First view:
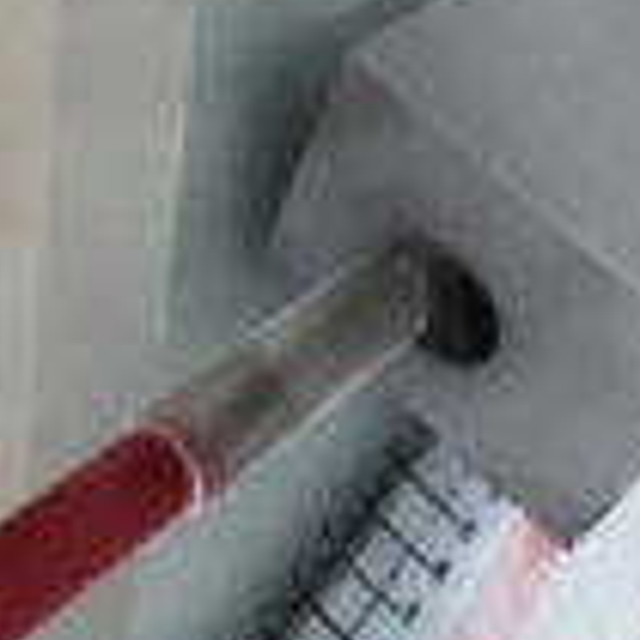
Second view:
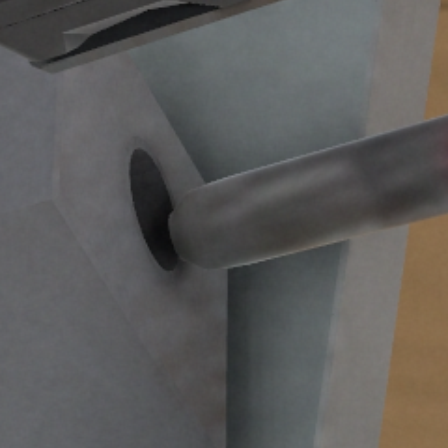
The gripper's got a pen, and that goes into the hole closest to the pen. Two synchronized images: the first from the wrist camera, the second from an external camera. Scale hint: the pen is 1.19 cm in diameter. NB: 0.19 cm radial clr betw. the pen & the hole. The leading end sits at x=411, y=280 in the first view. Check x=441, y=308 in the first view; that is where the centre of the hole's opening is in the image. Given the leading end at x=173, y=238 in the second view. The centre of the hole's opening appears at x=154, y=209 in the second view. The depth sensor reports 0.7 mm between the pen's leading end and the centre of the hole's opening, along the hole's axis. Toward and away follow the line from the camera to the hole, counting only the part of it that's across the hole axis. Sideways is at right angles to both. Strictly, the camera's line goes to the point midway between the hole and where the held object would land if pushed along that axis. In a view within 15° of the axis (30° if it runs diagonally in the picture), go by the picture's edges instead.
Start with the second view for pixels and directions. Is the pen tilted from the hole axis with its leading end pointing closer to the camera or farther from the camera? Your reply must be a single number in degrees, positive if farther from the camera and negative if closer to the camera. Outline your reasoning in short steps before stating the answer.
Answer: If it were straight, the pen would be seen about 73° from end-on
It's seen about 73° from end-on
Its tail end leans 73 - 73 = 0°
=> 0
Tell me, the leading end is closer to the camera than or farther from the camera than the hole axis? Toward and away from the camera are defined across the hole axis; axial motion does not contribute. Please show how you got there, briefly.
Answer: The second view: leading end at x=173, y=238, hole at x=154, y=209
The first view: leading end at x=411, y=280, hole at x=441, y=308
Let g be the gap along the axis, d the offset away from the second view's camera, and s the offset downward in the second view
s ≈ 4.0 mm
In the second view it looks 1.4 mm out along the axis: 0.96 g + 0.29 d = 1.4
In the first view it looks -4.7 mm across the axis (down is positive): -0.53 d - 0.85 s = -4.7
Solving: g = 0.7 mm, d = 2.5 mm
=> Farther
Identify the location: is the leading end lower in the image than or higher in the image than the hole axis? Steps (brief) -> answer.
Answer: Leading end at x=173, y=238, hole at x=154, y=209
Gap along the axis ≈ 0.7 mm
Pushed straight in, it lands at x=168, y=239
Its miss has a component of 32.4 px down in the image
Scale that way ≈ 8.06 px/mm
Offset = 32.4 / 8.06 = 4.0 mm
=> Lower
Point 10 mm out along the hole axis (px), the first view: x=388, y=350
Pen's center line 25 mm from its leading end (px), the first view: x=269, y=387
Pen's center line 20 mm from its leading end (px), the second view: x=324, y=197
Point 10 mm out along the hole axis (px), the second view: x=229, y=189
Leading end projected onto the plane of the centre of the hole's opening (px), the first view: x=415, y=277
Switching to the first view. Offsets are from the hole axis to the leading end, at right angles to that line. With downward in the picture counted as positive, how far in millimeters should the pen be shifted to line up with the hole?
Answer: +4.7 mm
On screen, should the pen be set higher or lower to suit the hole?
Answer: lower
